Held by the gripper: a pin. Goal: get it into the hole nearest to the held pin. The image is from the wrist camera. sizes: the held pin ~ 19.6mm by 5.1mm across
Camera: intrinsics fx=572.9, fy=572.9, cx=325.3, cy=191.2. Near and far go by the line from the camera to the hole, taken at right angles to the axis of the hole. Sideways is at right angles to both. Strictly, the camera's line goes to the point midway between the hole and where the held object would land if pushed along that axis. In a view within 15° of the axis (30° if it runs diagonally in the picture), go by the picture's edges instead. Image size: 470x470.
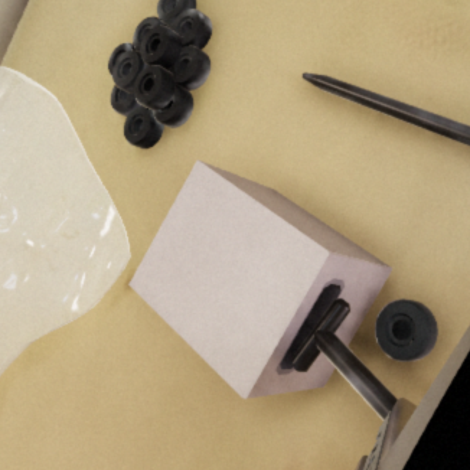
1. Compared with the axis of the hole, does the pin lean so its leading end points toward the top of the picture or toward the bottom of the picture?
up
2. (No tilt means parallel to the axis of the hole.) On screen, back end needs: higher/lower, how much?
Higher, 6°
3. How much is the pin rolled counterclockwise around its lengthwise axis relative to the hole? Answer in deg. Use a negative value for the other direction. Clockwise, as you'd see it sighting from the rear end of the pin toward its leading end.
-7
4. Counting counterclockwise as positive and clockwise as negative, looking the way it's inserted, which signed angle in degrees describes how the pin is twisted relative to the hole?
-7°
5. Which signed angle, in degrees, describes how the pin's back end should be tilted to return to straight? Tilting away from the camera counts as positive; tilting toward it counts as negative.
+14°
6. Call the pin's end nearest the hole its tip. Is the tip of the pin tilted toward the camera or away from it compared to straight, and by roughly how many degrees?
Away from the camera, 14°
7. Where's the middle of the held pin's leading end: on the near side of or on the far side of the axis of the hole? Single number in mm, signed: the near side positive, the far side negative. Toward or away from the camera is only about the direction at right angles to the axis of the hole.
-0.3
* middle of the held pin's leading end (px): x=315, y=329
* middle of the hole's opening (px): x=311, y=327
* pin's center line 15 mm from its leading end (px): x=352, y=368
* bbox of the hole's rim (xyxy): [276, 283, 344, 370]
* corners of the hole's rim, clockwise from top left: x=326, y=283, x=344, y=286, x=297, y=368, x=276, y=370
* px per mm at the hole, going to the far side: 1.8
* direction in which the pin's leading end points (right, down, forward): [-0.55, -0.40, 0.74]
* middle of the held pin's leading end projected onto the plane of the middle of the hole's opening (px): x=312, y=326
